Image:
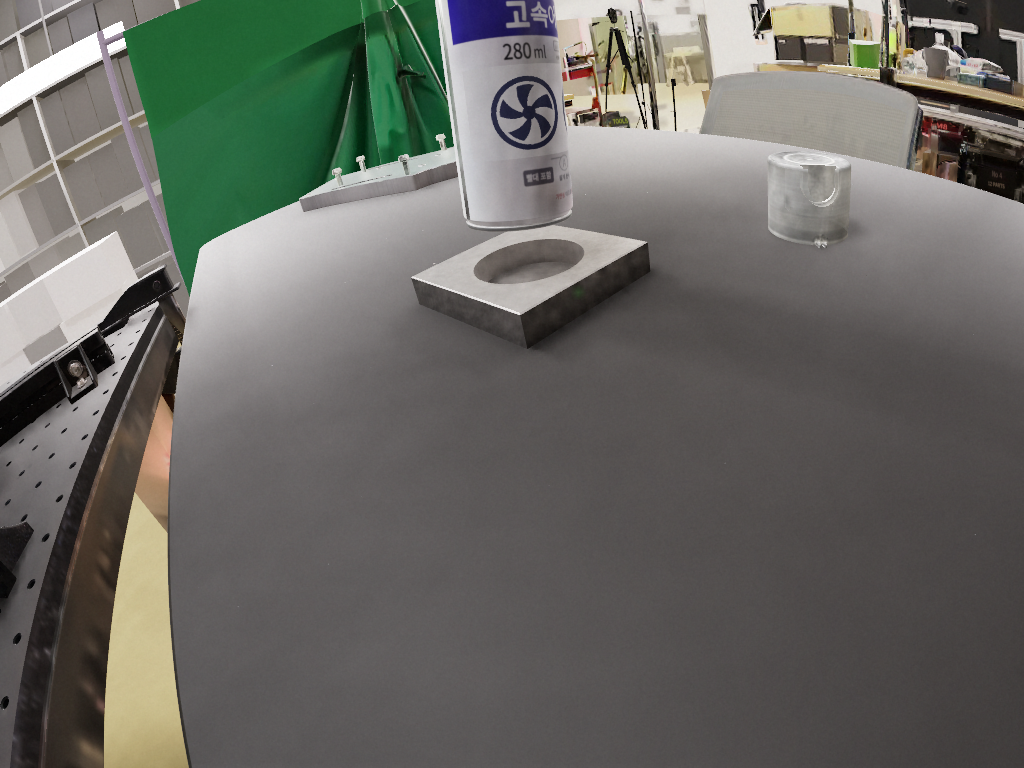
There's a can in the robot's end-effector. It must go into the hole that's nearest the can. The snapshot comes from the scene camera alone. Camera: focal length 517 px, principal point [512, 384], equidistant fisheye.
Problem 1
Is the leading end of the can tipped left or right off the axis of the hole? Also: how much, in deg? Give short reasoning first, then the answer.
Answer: Leading end at [519, 218]
50 mm back along its center line: [509, 129]
If it were straight, that would be at [500, 131]
The difference has a component of 8.9 px right
At about 1.9 px/mm, that's 8.9 / 1.9 = 4.7 mm
Its upper end leans asin(4.7 / 50) = 5° that way, so its leading end points left
So: 5 degrees left

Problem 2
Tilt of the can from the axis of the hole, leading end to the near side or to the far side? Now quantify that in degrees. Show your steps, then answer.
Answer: If it were straight, the can would be seen about 74° from end-on
It's seen about 77° from end-on
Its upper end leans 77 - 74 = 3° to the far side, so its leading end points to the near side
So: 3 degrees to the near side

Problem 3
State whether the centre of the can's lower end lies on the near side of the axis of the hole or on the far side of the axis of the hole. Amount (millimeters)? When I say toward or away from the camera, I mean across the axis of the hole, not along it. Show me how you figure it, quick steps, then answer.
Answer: Leading end at [519, 218], hole at [528, 259]
Gap along the axis ≈ 25.1 mm
Pushed straight in, it lands at [527, 259]
Its miss has a component of 0.0 px to the near side
Scale that way ≈ 0.62 px/mm
Offset = 0.0 / 0.62 = 0.0 mm
So: 0.0 mm

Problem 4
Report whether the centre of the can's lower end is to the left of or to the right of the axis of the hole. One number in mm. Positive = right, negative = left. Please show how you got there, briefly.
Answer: Leading end at [519, 218], hole at [528, 259]
Gap along the axis ≈ 25.1 mm
Pushed straight in, it lands at [527, 259]
Its miss has a component of 0.7 px left
Scale that way ≈ 1.75 px/mm
Offset = 0.7 / 1.75 = 0.4 mm
So: -0.4

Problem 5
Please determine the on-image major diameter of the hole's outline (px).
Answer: 113

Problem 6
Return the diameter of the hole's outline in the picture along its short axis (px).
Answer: 40

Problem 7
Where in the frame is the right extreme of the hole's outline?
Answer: [583, 249]

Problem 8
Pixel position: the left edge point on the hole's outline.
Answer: [473, 270]

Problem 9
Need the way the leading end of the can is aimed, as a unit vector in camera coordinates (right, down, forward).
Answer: [0.11, 0.85, 0.51]

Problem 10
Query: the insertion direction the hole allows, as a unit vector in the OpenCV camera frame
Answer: [0.20, 0.80, 0.56]

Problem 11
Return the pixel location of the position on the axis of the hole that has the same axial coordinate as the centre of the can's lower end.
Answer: [520, 218]
